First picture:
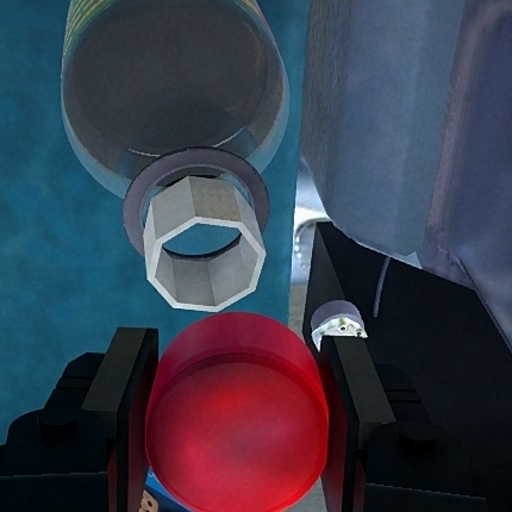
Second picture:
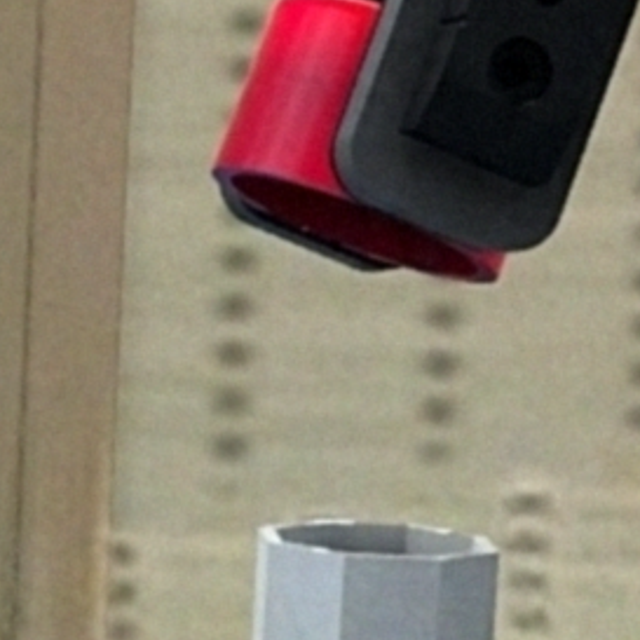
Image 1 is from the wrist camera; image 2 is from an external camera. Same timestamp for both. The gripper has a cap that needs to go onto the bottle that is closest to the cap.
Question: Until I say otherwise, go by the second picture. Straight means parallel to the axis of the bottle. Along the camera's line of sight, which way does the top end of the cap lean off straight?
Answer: Away from the camera
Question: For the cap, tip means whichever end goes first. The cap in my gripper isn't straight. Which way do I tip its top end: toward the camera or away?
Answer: Toward the camera.
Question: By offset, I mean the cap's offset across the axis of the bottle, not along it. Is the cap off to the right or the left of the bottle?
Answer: It's off to the left.
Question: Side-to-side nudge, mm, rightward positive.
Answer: 4.2 mm
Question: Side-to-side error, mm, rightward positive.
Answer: -4.2 mm
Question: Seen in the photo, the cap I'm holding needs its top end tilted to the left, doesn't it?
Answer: Yes
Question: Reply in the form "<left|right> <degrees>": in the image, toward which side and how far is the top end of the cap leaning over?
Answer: right 17
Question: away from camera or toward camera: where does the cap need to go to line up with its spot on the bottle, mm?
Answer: away from camera, 3.7 mm
